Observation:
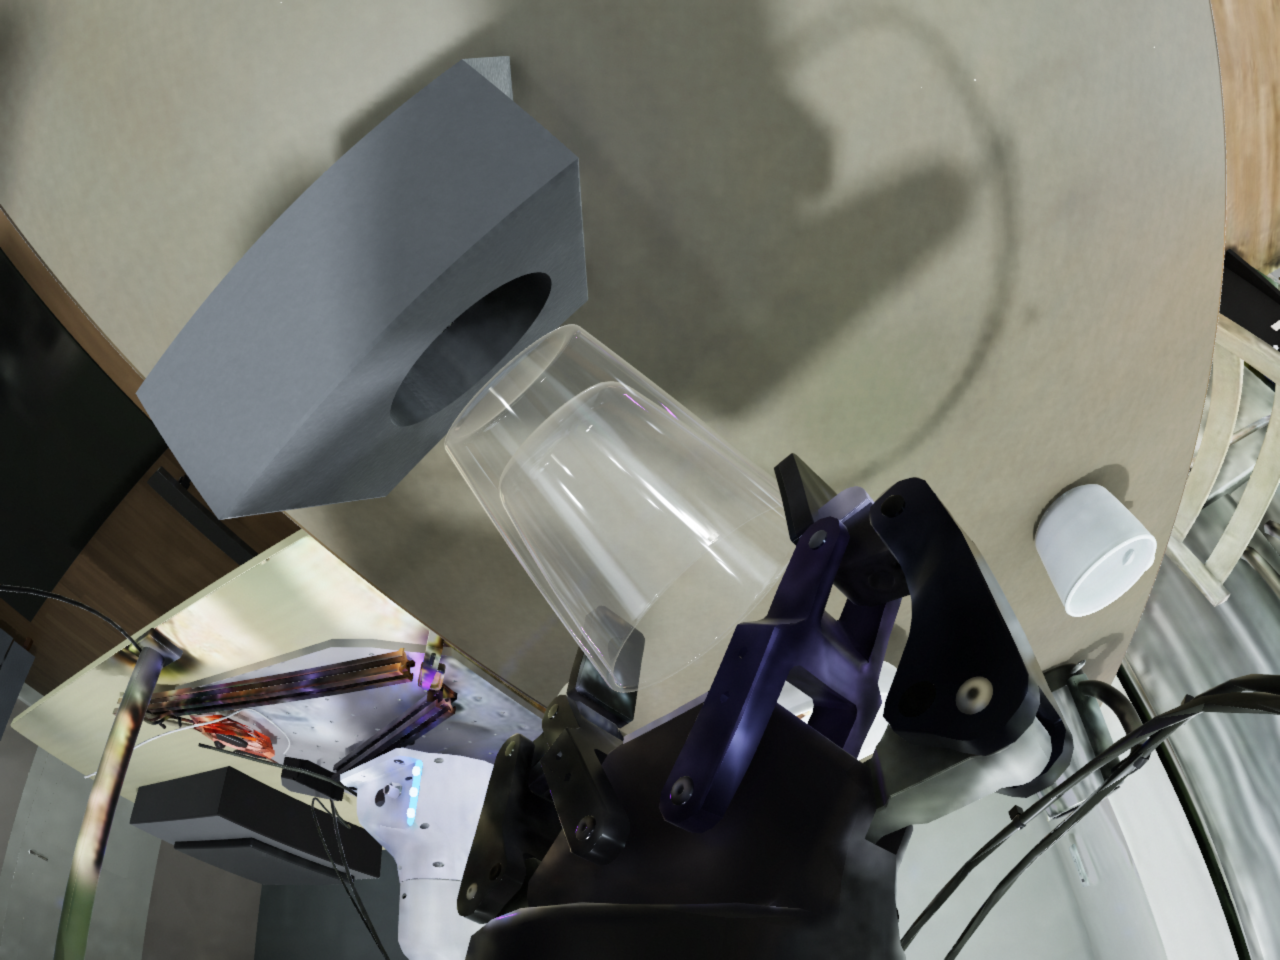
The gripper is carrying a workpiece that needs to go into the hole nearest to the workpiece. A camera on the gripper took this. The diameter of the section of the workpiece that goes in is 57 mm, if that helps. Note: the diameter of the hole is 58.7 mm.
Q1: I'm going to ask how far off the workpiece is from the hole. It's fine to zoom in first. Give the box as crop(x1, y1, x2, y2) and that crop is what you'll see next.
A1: crop(200, 180, 700, 680)
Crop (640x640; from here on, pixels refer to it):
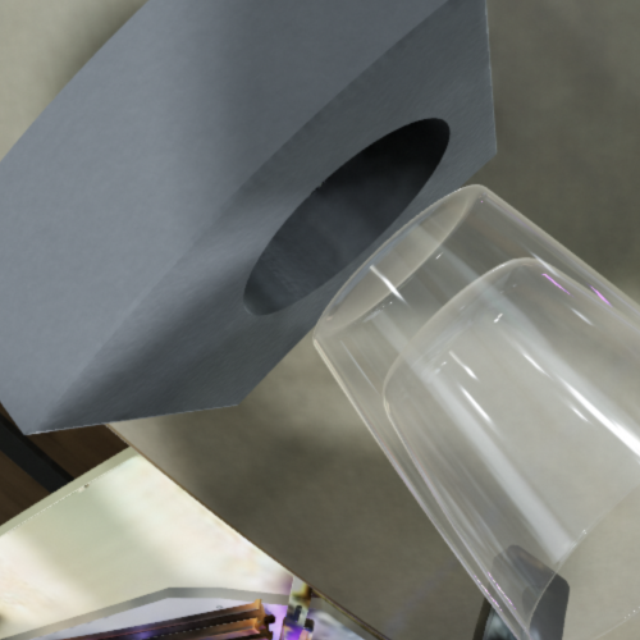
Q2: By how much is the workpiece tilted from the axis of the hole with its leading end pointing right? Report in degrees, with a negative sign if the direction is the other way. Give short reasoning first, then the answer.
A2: Leading end at (396, 263)
50 mm back along its center line: (553, 430)
If it were straight, that would be at (555, 429)
The difference has a component of 1.8 px left
At about 4.61 px/mm, that's 1.8 / 4.61 = 0.4 mm
Its back end leans asin(0.4 / 50) = 0° that way
Answer: 0
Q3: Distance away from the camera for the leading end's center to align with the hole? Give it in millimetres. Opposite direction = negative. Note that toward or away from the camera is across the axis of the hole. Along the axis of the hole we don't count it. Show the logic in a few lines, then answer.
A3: Leading end at (396, 263), hole at (349, 219)
Gap along the axis ≈ 13.4 mm
Pushed straight in, it lands at (356, 220)
Its miss has a component of 5.3 px away from the camera
Scale that way ≈ 1.27 px/mm
Offset = 5.3 / 1.27 = 4.2 mm
Answer: -4.2
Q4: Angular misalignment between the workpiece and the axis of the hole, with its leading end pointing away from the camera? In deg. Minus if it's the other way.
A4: -1
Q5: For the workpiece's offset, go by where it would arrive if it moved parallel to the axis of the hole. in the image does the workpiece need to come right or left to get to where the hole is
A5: left
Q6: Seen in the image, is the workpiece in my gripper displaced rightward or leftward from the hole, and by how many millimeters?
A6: Rightward, 1.0 mm
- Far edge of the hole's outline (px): (372, 243)
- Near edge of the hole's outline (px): (317, 186)
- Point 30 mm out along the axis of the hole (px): (443, 319)
